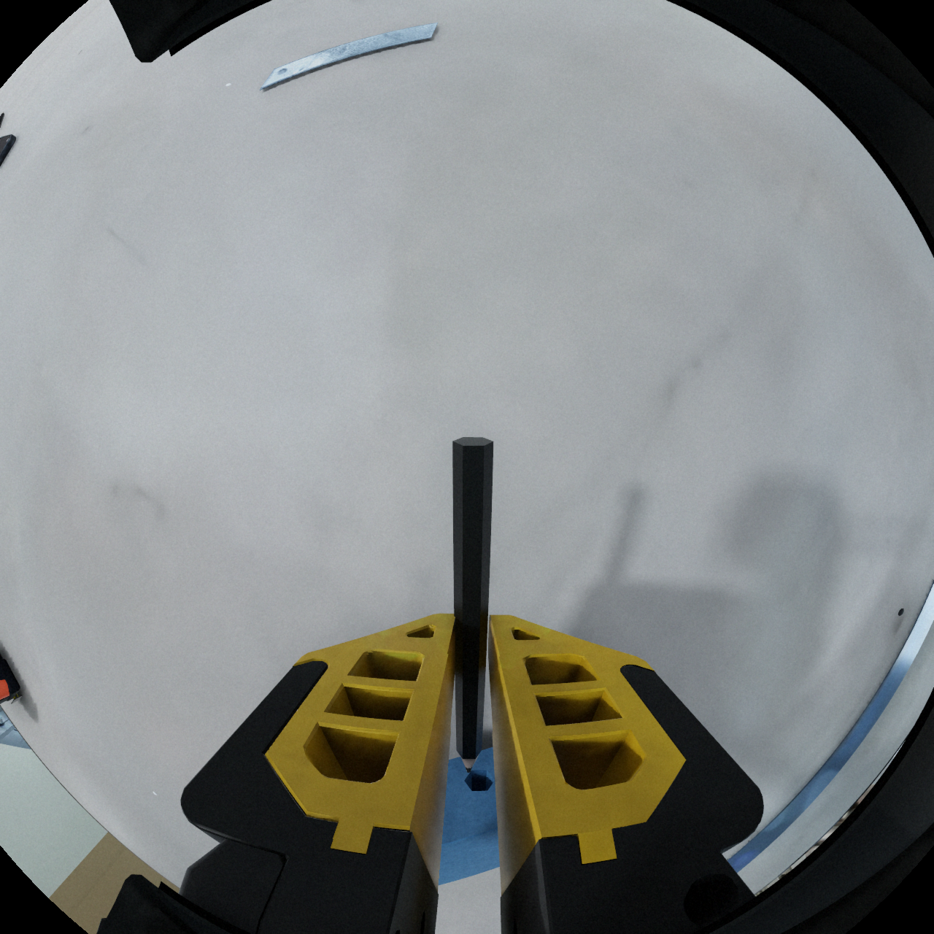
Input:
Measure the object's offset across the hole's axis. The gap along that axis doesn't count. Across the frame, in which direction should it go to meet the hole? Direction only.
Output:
right

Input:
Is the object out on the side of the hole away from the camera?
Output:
No

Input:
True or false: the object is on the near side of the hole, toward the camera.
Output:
True
